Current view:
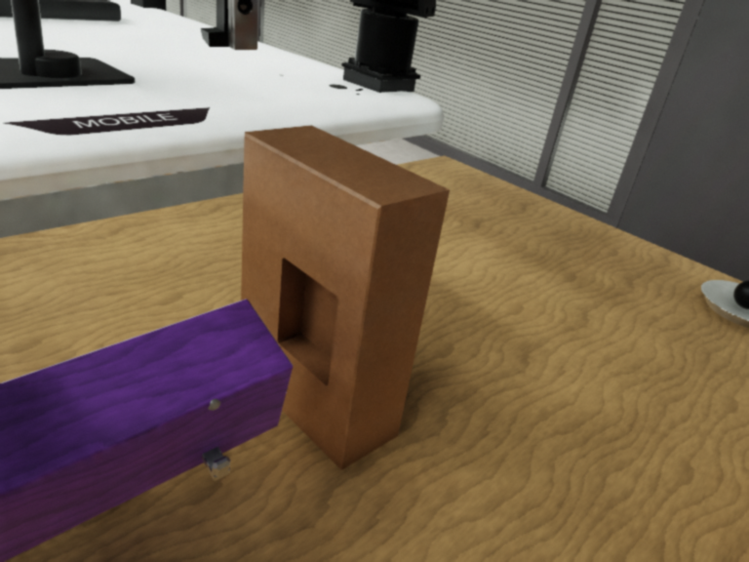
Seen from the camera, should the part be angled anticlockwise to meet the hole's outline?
Yes

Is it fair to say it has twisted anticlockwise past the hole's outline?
No

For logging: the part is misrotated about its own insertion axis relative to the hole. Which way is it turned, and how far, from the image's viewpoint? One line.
clockwise 16 degrees

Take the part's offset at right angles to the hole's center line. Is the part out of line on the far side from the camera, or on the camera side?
On the camera side, 1 mm.

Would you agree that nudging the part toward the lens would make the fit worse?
Yes

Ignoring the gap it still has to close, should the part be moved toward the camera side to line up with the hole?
No

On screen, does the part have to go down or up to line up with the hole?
Up

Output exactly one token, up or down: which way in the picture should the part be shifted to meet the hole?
up

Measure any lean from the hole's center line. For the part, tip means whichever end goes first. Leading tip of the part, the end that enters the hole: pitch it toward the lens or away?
Away

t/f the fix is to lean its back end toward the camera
true

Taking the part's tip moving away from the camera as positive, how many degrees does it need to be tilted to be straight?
6°
